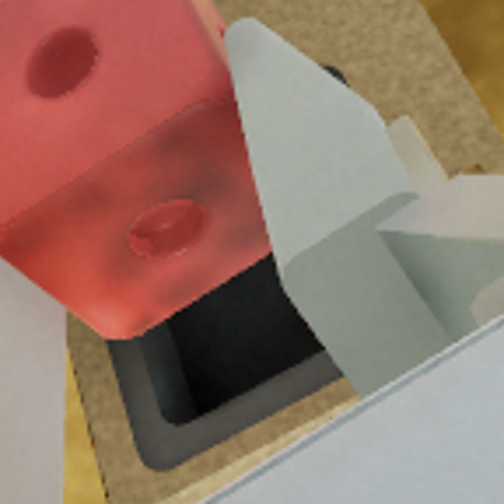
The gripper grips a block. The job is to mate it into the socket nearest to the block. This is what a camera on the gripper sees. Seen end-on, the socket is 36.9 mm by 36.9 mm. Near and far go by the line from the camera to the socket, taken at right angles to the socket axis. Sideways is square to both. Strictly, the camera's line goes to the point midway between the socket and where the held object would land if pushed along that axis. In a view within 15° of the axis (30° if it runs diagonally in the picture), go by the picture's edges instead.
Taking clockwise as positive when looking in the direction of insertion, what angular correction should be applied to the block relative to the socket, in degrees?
2.9°

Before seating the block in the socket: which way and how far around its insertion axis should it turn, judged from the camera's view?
clockwise 2.9°

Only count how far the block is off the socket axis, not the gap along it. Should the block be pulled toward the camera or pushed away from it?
pulled

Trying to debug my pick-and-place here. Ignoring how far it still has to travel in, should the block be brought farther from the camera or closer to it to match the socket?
Closer

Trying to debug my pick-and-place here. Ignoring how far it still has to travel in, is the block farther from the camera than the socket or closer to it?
Farther
